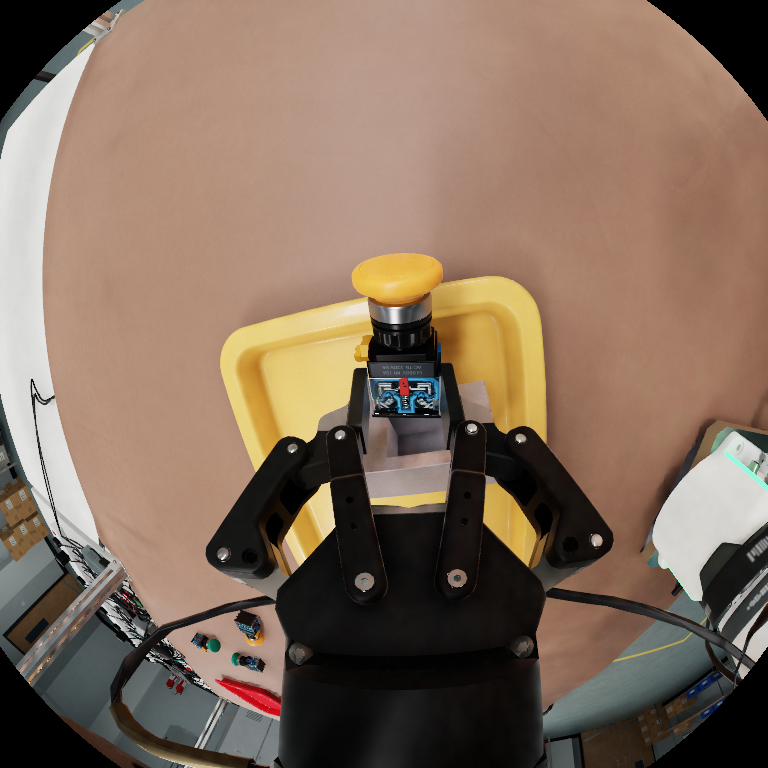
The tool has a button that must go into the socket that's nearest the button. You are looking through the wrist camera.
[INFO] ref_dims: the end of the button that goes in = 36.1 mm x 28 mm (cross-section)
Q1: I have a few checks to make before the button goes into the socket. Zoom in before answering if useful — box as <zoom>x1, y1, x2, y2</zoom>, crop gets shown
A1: <zoom>250, 200, 540, 490</zoom>
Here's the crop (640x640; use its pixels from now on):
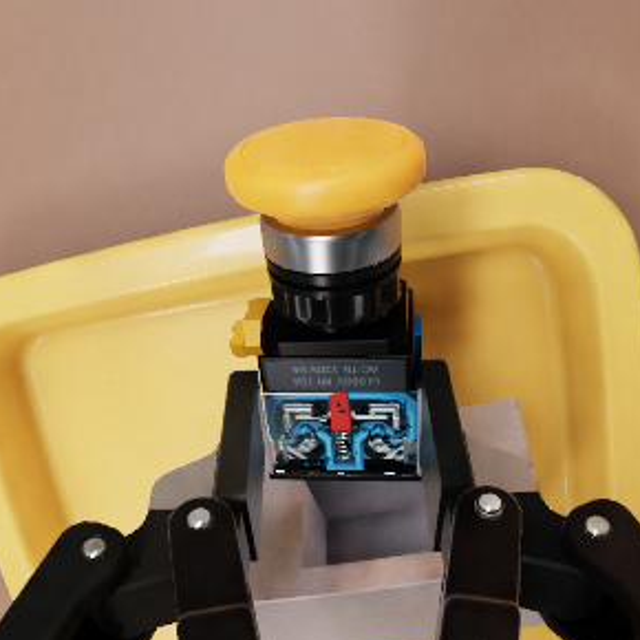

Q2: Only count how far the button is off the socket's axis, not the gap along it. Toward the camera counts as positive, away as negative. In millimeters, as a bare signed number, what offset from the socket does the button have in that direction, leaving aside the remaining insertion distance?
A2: -2.5

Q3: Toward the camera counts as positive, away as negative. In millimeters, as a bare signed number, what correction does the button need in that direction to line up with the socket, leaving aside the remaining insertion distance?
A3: 2.5

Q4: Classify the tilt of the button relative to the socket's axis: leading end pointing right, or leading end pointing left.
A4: Left

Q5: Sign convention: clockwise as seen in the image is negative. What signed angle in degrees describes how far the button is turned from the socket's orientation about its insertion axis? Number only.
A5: -5

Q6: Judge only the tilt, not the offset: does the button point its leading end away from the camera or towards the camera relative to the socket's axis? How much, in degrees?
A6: Towards, 8°

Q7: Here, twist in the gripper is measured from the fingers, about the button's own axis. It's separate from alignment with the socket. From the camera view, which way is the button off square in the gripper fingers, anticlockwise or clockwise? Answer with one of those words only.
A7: clockwise

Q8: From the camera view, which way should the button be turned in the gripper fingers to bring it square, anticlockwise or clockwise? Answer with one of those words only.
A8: anticlockwise
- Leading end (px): [349, 441]
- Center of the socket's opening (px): [367, 511]
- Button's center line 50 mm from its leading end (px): [334, 264]
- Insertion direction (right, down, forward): [0.29, 0.60, 0.74]
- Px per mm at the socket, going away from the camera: 3.0
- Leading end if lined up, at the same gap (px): [342, 452]
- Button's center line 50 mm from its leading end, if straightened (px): [290, 298]
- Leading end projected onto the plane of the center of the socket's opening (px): [373, 500]
